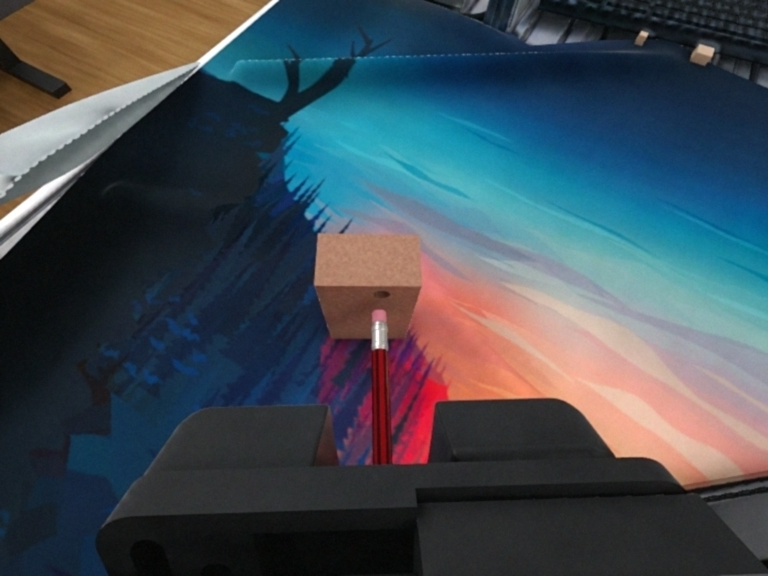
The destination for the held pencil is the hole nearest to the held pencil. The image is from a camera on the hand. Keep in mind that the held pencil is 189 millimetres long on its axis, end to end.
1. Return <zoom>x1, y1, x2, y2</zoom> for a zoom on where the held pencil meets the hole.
<zoom>340, 290, 440, 390</zoom>
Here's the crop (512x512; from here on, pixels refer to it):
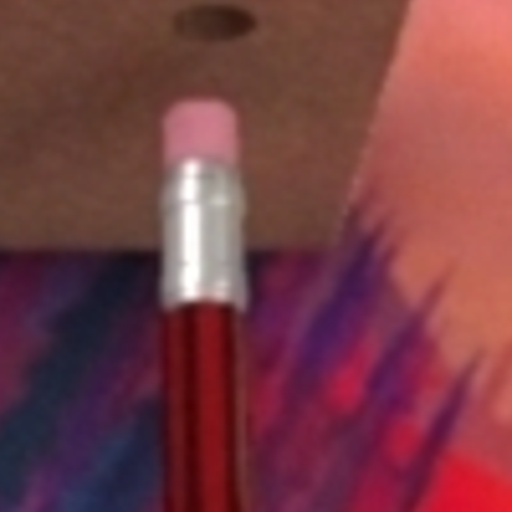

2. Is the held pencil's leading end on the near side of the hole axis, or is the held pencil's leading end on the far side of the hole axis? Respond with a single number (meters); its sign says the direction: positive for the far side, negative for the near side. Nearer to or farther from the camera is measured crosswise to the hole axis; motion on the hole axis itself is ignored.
0.0048

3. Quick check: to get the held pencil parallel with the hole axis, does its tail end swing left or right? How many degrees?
left, 1 degree

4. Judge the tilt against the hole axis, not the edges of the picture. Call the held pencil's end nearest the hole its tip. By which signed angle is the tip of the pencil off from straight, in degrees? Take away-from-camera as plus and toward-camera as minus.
+7°

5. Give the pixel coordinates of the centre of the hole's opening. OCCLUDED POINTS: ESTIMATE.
x=212, y=23

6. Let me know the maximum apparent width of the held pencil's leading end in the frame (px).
70 px

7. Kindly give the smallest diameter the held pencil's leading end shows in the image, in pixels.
33 px

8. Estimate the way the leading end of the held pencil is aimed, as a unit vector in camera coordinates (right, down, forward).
[-0.03, -0.85, 0.53]

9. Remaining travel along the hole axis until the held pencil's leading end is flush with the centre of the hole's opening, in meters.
0.0079 m

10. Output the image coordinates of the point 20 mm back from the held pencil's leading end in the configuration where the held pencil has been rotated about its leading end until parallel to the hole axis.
x=201, y=302

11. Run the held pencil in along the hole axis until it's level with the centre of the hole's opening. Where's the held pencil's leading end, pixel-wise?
x=199, y=42

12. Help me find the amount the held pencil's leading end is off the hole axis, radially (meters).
0.0050 m
